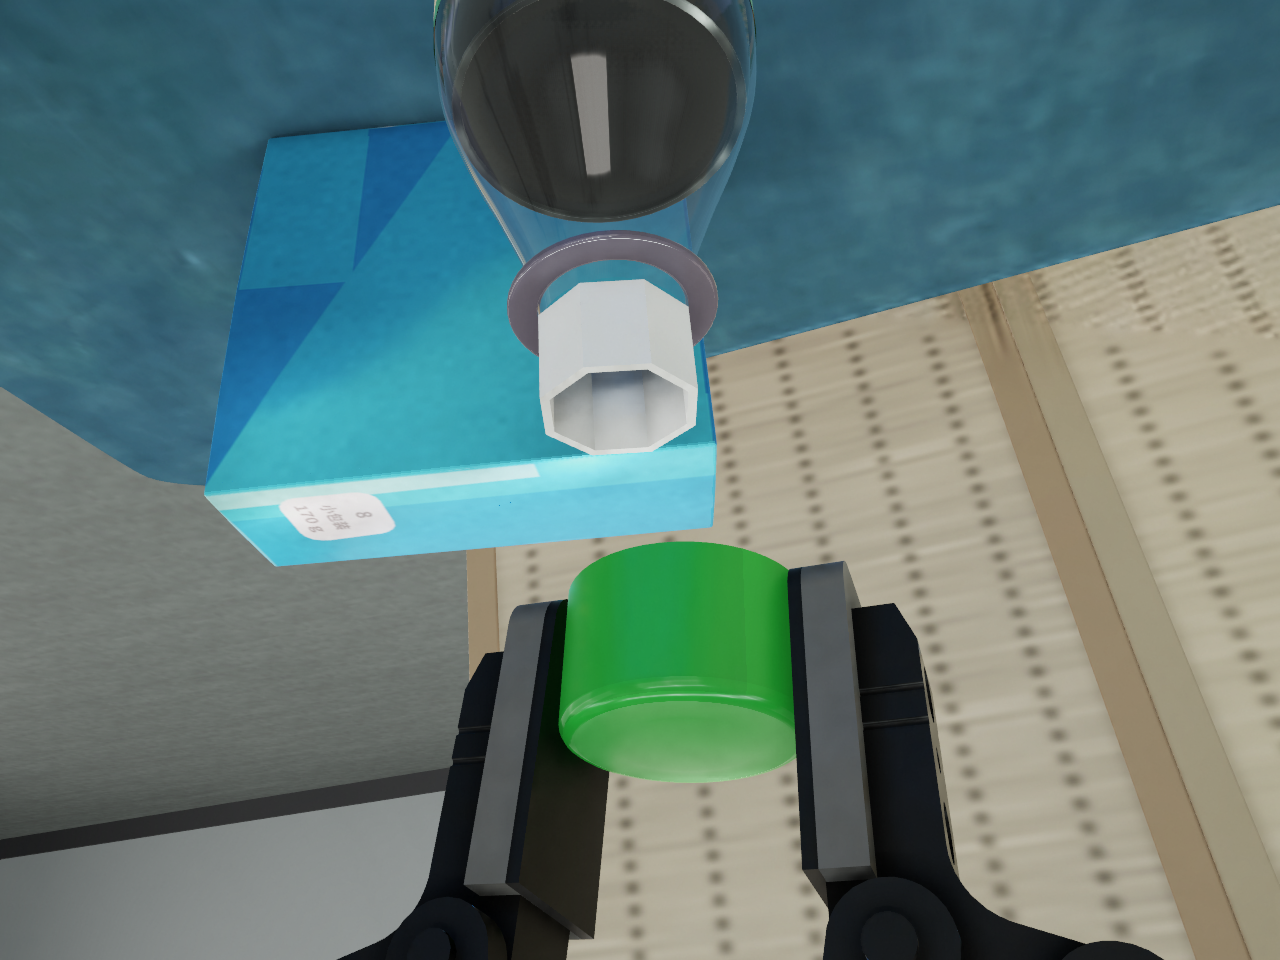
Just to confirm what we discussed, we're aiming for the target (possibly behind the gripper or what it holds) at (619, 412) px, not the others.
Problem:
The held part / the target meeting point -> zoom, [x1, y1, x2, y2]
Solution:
[360, 260, 970, 870]
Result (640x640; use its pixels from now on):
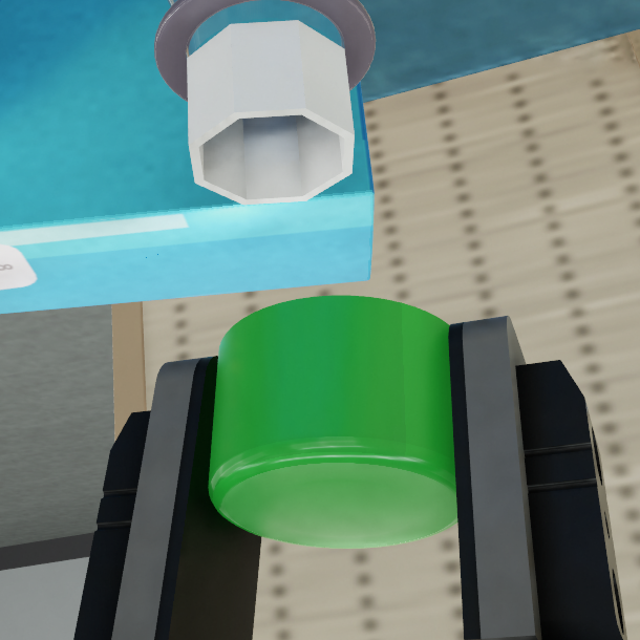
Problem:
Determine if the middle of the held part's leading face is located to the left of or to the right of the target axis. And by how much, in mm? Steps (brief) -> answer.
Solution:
Leading end at [341, 360], target at [272, 159]
Gap along the axis ≈ 34.7 mm
Pushed straight on, it lands at [320, 133]
Its miss has a component of 49.6 px to the right
Scale that way ≈ 7.0 px/mm
Offset = 49.6 / 7.0 = 7.1 mm
So: Right, 7.1 mm
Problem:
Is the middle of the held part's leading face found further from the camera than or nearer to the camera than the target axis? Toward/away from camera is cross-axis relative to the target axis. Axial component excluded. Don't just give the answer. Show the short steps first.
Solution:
Leading end at [341, 360], target at [272, 159]
Gap along the axis ≈ 34.7 mm
Pushed straight on, it lands at [320, 133]
Its miss has a component of 22.3 px nearer to the camera
Scale that way ≈ 4.06 px/mm
Offset = 22.3 / 4.06 = 5.5 mm
So: Nearer
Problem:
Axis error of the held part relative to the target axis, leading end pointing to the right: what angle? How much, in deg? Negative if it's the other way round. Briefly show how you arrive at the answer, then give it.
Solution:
Leading end at [341, 360]
10 mm back along its center line: [341, 435]
If it were straight, that would be at [349, 437]
The difference has a component of 7.5 px to the left
At about 8.42 px/mm, that's 7.5 / 8.42 = 0.9 mm
Its back end leans asin(0.9 / 10) = 5° that way, so its leading end points to the right
So: 5
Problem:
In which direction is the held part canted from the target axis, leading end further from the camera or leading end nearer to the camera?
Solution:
Further
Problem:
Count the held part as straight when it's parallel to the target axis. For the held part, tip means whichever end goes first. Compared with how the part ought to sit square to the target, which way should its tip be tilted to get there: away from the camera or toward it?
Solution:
Toward it
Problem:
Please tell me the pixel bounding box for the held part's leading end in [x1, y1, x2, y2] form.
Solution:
[218, 295, 466, 413]
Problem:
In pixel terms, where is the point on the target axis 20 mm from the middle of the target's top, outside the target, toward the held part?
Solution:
[280, 280]
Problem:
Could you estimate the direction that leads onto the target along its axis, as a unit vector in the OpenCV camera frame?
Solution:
[-0.06, -0.86, 0.51]
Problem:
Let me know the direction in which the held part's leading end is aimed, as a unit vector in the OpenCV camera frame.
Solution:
[0.03, -0.82, 0.57]
